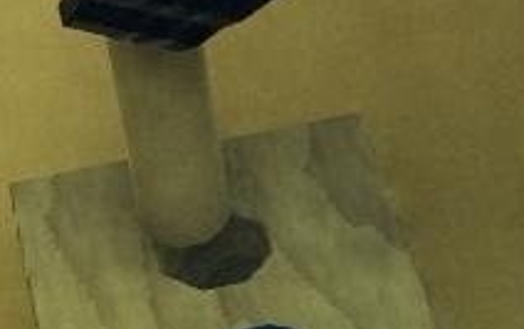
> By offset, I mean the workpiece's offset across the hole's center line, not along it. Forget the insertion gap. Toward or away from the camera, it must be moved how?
Toward the camera
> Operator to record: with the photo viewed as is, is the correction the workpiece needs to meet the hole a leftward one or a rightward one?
Rightward
